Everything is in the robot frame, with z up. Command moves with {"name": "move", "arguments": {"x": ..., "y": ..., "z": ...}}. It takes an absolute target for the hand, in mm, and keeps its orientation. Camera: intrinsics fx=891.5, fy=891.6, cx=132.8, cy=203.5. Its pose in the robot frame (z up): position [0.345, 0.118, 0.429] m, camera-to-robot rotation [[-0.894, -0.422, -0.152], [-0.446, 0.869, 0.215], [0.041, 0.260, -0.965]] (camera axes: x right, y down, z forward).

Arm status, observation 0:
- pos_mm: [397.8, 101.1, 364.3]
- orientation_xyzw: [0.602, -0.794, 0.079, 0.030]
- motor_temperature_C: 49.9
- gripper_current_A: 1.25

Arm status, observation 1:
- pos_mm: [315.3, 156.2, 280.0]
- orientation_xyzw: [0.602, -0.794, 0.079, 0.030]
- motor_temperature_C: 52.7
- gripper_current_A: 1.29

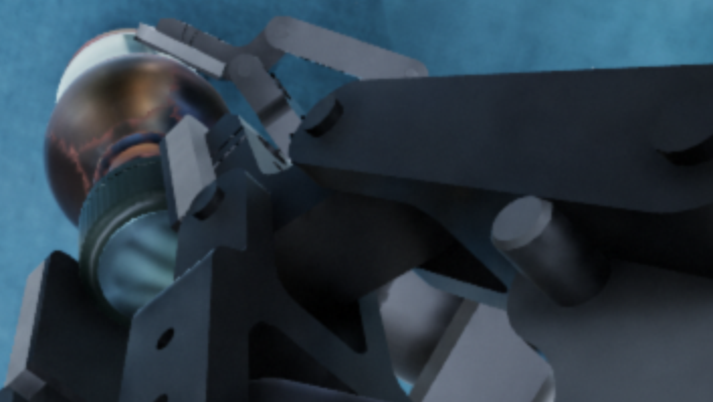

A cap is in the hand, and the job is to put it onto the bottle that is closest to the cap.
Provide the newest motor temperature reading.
52.7 C
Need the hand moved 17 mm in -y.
{"name": "move", "arguments": {"x": 315.3, "y": 139.2, "z": 280.0}}
